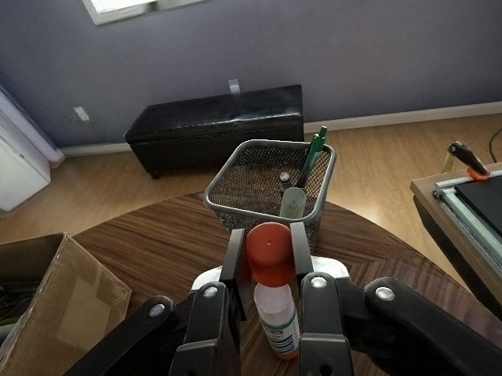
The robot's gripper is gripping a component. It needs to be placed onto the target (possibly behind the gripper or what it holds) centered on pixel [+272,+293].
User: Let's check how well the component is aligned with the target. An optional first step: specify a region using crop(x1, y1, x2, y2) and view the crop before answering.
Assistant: crop(210, 240, 320, 350)
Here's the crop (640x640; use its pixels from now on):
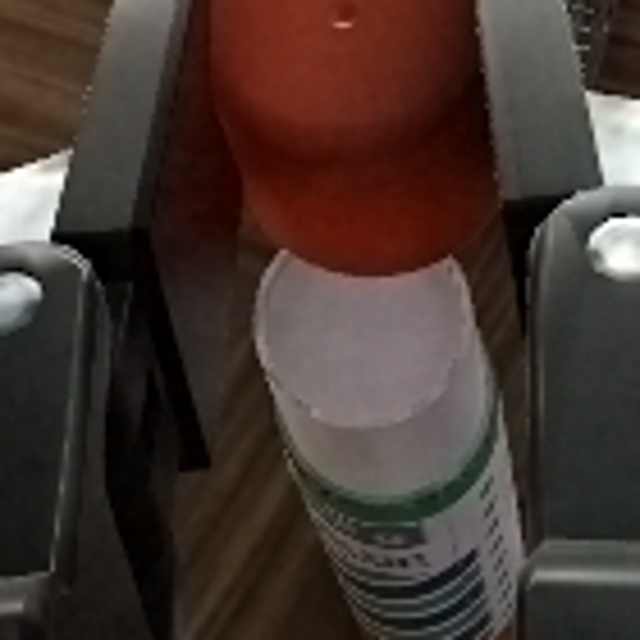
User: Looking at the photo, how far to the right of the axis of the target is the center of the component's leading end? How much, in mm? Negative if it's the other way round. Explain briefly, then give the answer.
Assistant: Bottom at (375, 142), target at (361, 314)
Gap along the axis ≈ 29.8 mm
Pushed straight on, it lands at (407, 284)
Its miss has a component of 52.0 px to the right
Scale that way ≈ 9.4 px/mm
Offset = 52.0 / 9.4 = 5.5 mm
Answer: 5.5
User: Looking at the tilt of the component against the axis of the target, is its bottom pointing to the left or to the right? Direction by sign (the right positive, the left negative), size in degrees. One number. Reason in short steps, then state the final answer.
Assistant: Bottom at (375, 142)
20 mm back along its center line: (345, 24)
If it were straight, that would be at (347, 21)
The difference has a component of 3.0 px to the left
At about 11.87 px/mm, that's 3.0 / 11.87 = 0.3 mm
Its top leans asin(0.3 / 20) = 1° that way, so its bottom points to the right
Answer: 1
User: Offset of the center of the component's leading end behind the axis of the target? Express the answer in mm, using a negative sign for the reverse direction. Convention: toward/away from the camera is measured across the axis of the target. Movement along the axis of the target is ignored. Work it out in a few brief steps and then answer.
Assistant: Bottom at (375, 142), target at (361, 314)
Gap along the axis ≈ 29.8 mm
Pushed straight on, it lands at (407, 284)
Its miss has a component of 17.8 px away from the viewer
Scale that way ≈ 9.18 px/mm
Offset = 17.8 / 9.18 = 1.9 mm
Answer: 1.9
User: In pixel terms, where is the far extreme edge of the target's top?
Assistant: (337, 214)
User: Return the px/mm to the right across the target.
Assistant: 9.4
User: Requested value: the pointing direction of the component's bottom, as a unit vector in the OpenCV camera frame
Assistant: [0.19, 0.70, 0.69]
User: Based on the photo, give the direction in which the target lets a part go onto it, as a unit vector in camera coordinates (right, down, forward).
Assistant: [0.18, 0.72, 0.68]
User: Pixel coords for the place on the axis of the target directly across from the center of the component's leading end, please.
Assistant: (322, 175)
